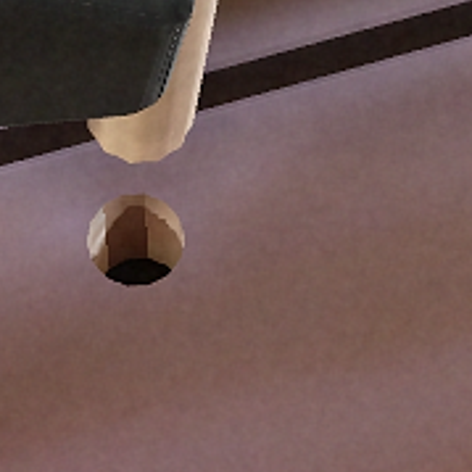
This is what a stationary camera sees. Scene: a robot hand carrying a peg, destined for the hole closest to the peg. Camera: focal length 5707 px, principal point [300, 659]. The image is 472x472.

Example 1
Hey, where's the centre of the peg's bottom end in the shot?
[138, 116]
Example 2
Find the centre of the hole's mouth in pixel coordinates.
[135, 239]
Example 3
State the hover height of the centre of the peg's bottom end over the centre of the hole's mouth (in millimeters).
21.9 mm
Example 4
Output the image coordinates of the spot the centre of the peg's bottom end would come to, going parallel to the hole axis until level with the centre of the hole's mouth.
[146, 239]
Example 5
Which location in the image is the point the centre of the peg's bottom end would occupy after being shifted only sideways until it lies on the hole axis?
[127, 117]
